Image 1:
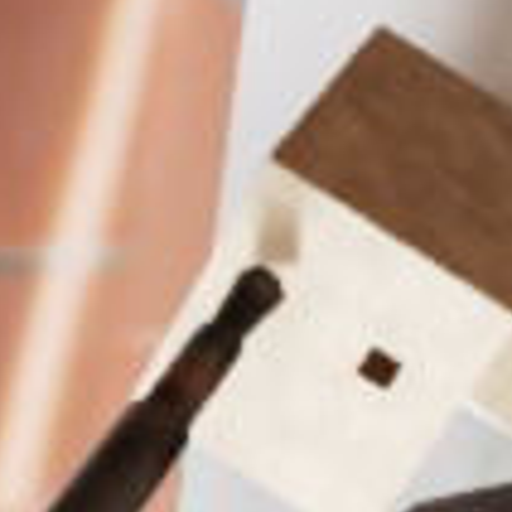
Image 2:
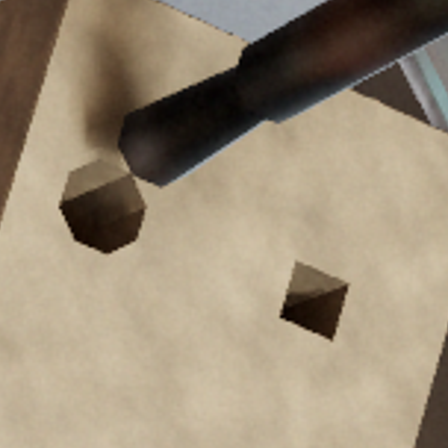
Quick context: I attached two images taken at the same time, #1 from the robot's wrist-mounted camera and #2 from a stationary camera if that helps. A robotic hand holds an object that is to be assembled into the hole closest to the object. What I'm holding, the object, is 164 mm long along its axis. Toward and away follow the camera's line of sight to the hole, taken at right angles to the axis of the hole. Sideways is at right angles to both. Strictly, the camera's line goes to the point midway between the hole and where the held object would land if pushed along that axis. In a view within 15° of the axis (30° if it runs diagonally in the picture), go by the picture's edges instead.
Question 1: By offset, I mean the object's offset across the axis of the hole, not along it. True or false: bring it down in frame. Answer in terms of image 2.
True

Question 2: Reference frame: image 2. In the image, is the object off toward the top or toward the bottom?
Top

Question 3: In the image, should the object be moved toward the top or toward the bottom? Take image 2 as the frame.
Bottom

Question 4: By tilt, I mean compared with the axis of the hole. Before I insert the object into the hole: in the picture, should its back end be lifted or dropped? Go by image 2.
Dropped

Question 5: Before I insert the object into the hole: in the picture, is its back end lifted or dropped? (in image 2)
Lifted

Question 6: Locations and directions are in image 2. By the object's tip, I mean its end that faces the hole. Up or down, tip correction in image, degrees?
Up 3°

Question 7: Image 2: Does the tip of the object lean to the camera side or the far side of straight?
It leans to the camera side, by 4°.

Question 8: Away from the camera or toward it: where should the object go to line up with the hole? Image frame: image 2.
Toward it

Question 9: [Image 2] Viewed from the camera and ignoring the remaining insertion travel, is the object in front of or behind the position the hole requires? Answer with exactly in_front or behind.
behind

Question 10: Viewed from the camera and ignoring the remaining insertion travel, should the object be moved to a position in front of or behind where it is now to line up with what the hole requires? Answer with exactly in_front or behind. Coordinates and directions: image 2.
in_front
